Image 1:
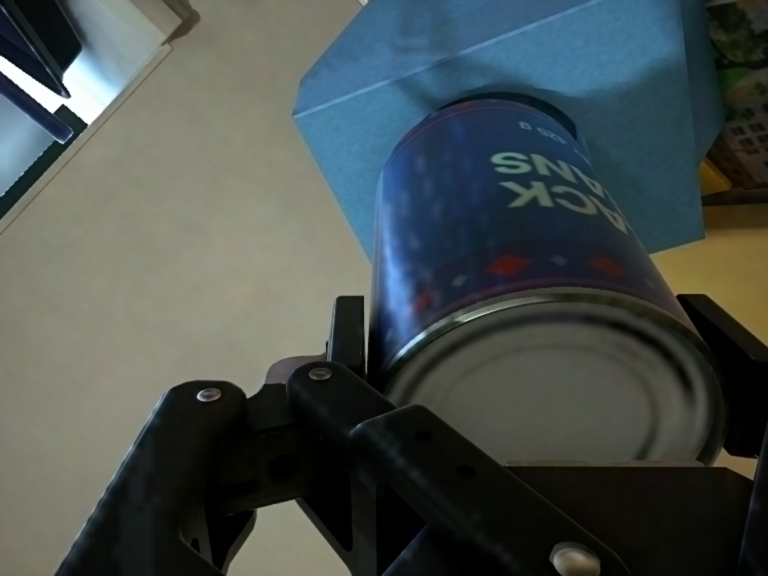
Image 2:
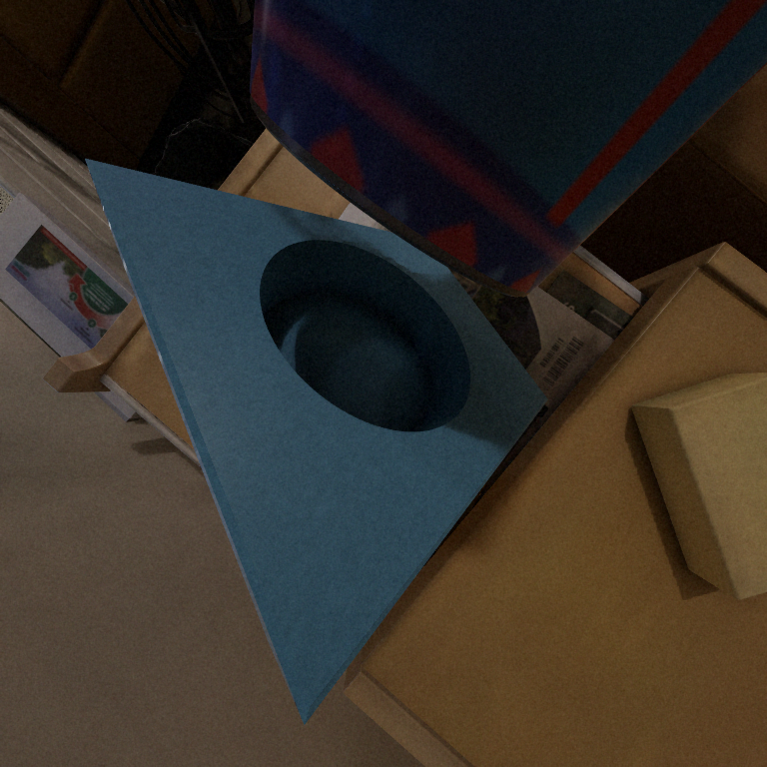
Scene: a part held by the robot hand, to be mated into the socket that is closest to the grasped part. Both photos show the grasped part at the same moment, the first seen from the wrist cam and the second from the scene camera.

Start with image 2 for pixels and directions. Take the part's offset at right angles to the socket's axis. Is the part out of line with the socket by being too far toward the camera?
No
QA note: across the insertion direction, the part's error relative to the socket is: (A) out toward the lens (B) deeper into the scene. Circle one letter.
B
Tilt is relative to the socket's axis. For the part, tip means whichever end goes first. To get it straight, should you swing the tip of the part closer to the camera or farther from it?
farther
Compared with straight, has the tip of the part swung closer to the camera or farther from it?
closer
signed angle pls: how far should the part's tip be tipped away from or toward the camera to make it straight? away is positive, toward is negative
+6.7°
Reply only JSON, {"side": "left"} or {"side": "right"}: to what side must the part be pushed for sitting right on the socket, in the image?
{"side": "right"}
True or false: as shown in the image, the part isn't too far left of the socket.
False
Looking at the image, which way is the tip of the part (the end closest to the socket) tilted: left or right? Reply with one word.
right
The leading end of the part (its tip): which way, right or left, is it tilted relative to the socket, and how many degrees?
Right, 4.7°
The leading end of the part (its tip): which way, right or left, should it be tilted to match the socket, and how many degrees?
Left, 4.7°
